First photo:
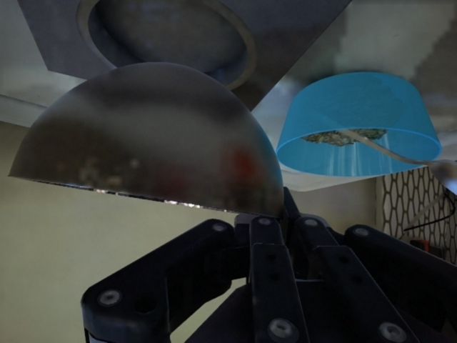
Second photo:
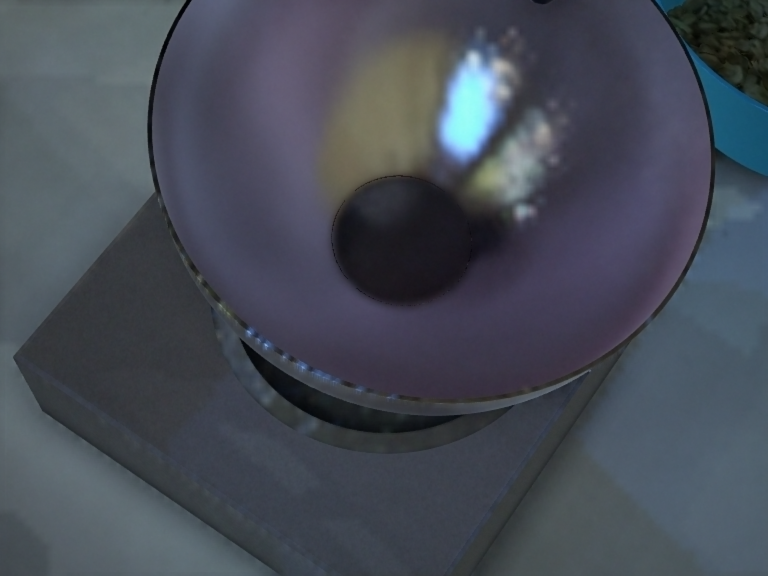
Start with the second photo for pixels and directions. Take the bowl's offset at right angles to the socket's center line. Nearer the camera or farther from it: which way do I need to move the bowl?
Nearer the camera.
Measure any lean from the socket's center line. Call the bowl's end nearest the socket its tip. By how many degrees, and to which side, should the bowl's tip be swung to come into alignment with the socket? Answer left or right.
6 degrees, right
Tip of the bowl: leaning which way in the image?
Left
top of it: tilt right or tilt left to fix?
left
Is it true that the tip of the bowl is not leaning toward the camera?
Yes
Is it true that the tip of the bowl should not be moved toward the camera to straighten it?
No
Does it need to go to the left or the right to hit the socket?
left
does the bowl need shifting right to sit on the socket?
no
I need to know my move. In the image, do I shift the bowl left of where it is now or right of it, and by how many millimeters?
Left of it, 3.8 mm
